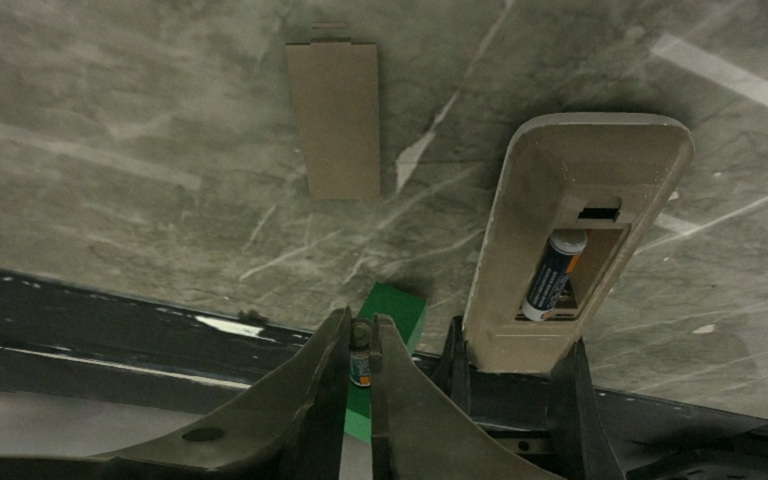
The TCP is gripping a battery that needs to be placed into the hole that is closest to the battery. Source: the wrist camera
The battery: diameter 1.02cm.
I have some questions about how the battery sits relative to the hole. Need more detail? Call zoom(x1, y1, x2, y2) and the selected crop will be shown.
zoom(310, 290, 430, 410)
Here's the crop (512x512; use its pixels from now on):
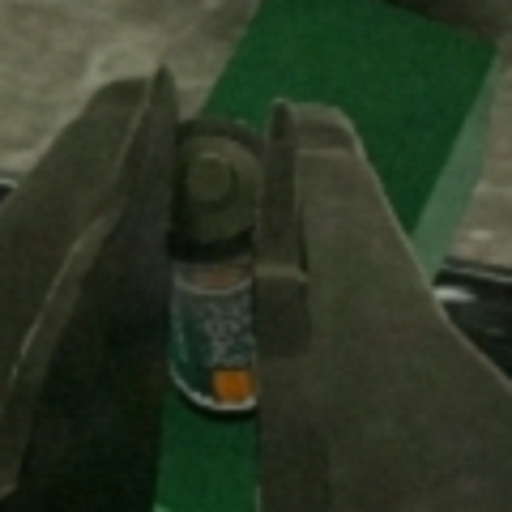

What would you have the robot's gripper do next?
Tilt the battery's rear end 10.6 deg to the far side, pivoting on its leading end. Then guide it straight in.
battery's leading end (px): [230, 349]
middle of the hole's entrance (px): [231, 361]
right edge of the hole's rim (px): [295, 358]
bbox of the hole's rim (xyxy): [166, 301, 295, 423]
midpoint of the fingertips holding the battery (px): [210, 56]
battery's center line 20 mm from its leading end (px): [222, 282]
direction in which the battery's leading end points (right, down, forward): [0.00, 0.49, 0.87]
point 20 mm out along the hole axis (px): [227, 250]
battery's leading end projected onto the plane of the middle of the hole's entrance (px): [231, 365]
